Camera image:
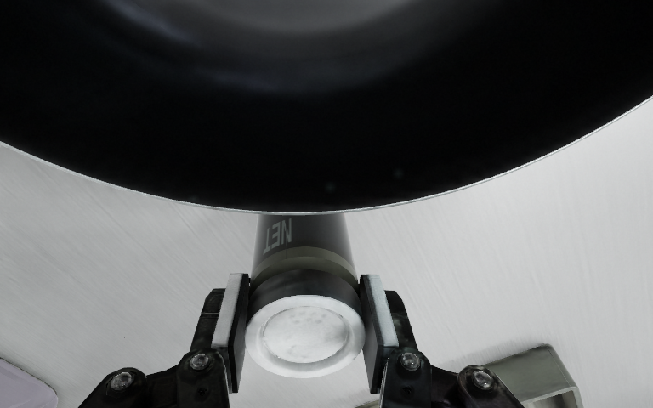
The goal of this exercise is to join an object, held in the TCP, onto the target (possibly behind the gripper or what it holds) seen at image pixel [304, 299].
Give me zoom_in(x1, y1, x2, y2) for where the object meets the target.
zoom_in(220, 220, 400, 400)
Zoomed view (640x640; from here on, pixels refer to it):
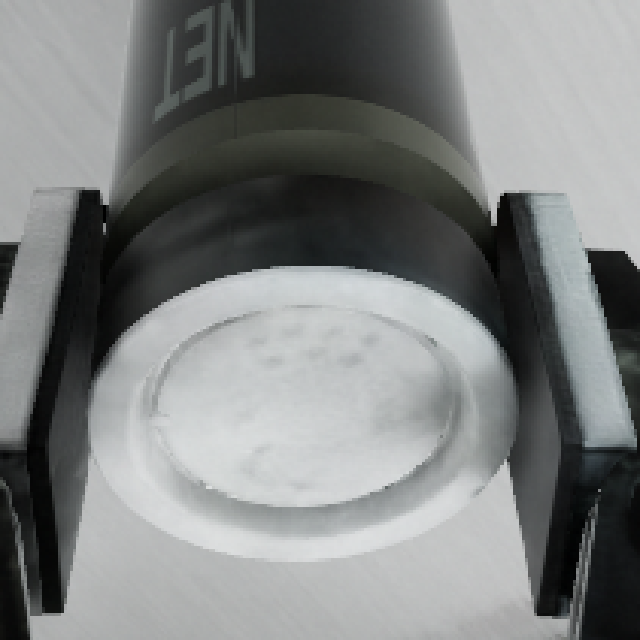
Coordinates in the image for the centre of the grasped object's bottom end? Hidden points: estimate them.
(300, 326)
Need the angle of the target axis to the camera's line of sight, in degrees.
46
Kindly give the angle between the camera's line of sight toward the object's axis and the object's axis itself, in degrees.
47
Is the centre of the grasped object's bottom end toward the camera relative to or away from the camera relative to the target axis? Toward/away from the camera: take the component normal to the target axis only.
away
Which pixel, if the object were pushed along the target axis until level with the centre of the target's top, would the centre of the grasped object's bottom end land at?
(300, 299)
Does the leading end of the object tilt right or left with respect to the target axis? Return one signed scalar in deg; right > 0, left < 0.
0
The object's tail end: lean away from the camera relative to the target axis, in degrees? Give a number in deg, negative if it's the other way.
-1
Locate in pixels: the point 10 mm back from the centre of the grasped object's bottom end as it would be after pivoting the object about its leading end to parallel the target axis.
(302, 406)
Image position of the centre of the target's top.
(301, 280)
